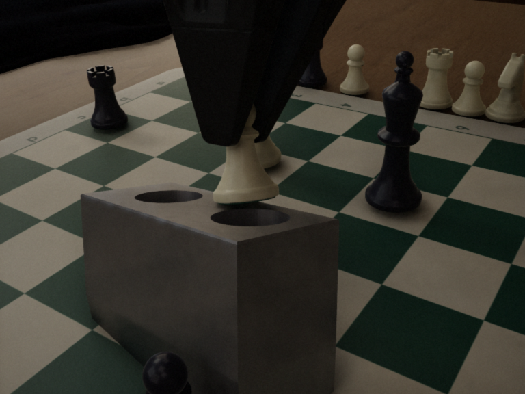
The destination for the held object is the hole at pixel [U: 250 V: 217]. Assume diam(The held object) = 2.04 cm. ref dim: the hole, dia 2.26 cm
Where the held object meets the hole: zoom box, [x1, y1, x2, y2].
[190, 110, 320, 240]
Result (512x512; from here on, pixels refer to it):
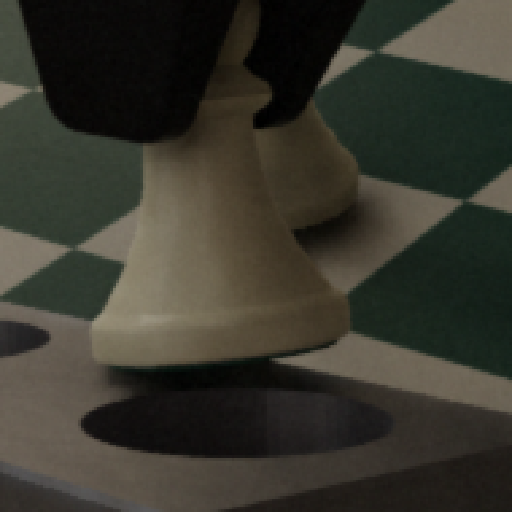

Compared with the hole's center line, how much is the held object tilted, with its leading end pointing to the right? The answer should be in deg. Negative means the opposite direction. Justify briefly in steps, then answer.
Leading end at [223, 352]
10 mm back along its center line: [209, 226]
If it were straight, that would be at [223, 227]
The difference has a component of 14.0 px to the left
At about 12.79 px/mm, that's 14.0 / 12.79 = 1.1 mm
Its tail end leans asin(1.1 / 10) = 6° that way, so its leading end points to the right
=> 6

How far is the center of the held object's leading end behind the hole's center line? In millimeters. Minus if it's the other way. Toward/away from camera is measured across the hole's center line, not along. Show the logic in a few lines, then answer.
Leading end at [223, 352], hole at [237, 421]
Gap along the axis ≈ 1.7 mm
Pushed straight in, it lands at [223, 373]
Its miss has a component of 47.1 px away from the viewer
Scale that way ≈ 2.8 px/mm
Offset = 47.1 / 2.8 = 16.8 mm
=> 16.8

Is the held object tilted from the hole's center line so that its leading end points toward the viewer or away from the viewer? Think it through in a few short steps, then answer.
If it were straight, the held object would be seen about 79° from end-on
It's seen about 83° from end-on
Its tail end leans 83 - 79 = 4° away from the viewer, so its leading end points toward the viewer
=> toward

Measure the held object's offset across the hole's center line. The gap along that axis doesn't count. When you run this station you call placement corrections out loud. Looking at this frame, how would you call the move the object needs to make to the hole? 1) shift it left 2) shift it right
2

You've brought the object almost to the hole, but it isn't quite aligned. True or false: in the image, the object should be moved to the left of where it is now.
False

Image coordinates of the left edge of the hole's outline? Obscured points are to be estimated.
[80, 421]

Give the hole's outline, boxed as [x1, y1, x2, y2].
[80, 388, 395, 458]

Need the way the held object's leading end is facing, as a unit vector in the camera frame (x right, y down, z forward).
[0.11, 0.99, 0.11]

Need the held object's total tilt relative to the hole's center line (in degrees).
8°

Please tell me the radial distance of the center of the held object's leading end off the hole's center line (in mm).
16.9 mm
